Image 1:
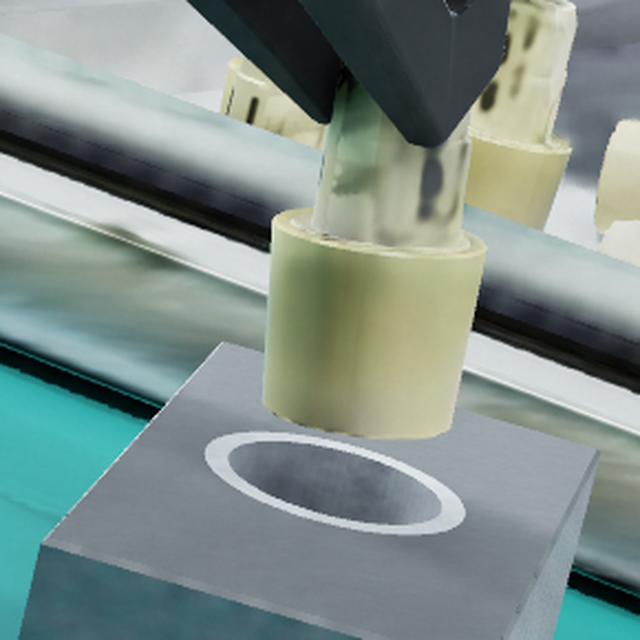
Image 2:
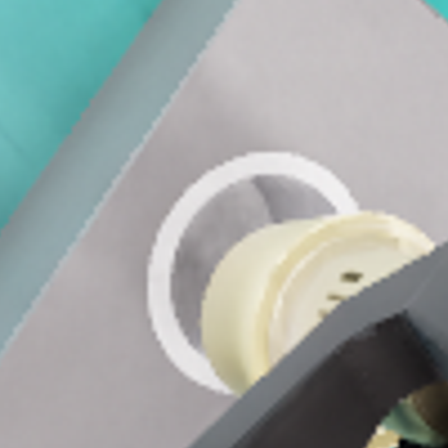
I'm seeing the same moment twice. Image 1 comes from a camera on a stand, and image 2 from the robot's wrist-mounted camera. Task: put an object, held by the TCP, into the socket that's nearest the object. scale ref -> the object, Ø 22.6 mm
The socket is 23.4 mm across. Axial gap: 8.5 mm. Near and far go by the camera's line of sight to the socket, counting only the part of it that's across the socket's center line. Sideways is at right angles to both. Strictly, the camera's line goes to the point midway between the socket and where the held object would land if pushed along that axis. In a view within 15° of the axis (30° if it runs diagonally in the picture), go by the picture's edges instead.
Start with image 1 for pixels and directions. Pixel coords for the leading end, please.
[356, 415]
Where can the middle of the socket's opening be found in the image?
[335, 482]
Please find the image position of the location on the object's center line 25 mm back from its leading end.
[387, 178]
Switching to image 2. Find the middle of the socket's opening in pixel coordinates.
[264, 272]
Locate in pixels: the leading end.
[287, 313]
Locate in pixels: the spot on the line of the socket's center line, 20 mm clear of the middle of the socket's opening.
[346, 304]
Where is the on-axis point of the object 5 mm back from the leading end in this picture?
[304, 318]
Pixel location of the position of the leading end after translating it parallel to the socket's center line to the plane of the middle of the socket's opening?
[256, 299]
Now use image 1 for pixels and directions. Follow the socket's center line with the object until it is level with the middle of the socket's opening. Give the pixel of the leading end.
[337, 492]
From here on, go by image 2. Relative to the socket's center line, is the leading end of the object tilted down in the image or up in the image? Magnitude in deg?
Down, 4°
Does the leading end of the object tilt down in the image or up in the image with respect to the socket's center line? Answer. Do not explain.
Down
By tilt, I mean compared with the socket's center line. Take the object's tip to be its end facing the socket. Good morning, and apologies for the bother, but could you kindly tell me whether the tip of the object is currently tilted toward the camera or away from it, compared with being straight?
Away
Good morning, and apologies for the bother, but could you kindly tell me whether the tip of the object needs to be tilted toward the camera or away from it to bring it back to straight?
Toward
